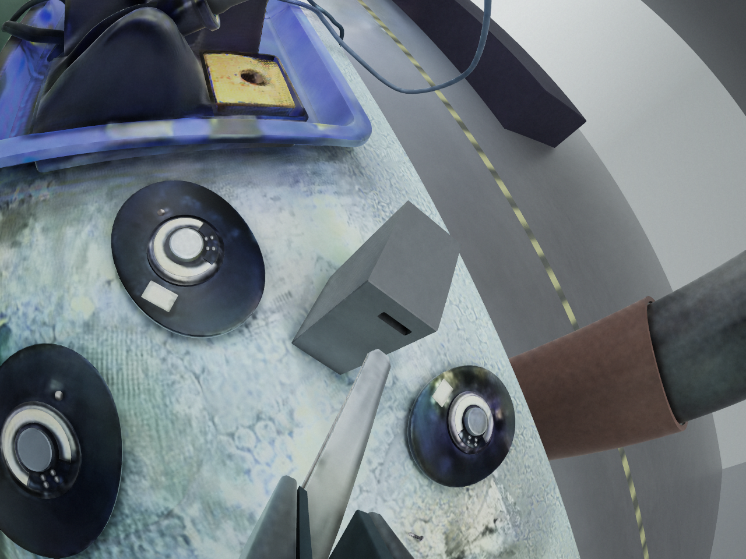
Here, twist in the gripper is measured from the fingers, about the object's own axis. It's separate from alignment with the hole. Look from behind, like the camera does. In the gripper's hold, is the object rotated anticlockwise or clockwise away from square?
It's rotated clockwise by 14 degrees.

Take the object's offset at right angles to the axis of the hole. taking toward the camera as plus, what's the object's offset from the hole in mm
+1.6 mm

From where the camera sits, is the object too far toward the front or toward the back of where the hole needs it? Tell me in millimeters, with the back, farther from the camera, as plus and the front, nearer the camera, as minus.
-1.6 mm

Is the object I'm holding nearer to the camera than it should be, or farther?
It's nearer than it should be.

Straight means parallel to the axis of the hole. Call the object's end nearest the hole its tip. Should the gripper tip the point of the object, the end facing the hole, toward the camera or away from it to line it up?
Toward the camera
